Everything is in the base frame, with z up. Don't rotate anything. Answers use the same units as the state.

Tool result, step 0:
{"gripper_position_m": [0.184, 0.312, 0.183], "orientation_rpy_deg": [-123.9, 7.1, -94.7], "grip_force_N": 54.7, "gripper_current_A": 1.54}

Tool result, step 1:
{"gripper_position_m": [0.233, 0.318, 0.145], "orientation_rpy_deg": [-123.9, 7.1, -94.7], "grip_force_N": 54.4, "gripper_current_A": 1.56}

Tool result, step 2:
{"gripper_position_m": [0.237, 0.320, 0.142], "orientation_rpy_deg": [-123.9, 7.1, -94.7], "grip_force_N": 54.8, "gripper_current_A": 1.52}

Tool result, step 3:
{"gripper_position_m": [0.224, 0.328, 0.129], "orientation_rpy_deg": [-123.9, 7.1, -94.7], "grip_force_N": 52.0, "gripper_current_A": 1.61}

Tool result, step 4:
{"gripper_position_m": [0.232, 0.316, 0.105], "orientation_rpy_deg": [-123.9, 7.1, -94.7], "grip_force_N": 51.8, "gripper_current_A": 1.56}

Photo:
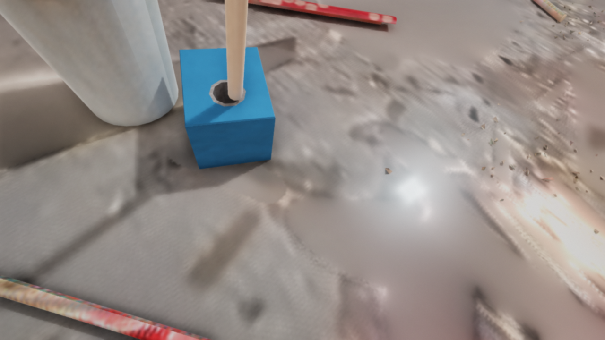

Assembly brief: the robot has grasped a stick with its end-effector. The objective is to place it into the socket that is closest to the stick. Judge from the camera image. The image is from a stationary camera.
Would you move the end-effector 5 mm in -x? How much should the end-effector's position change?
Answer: [-0.005, 0.000, 0.000]
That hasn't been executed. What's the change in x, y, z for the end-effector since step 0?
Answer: [0.048, 0.004, -0.078]
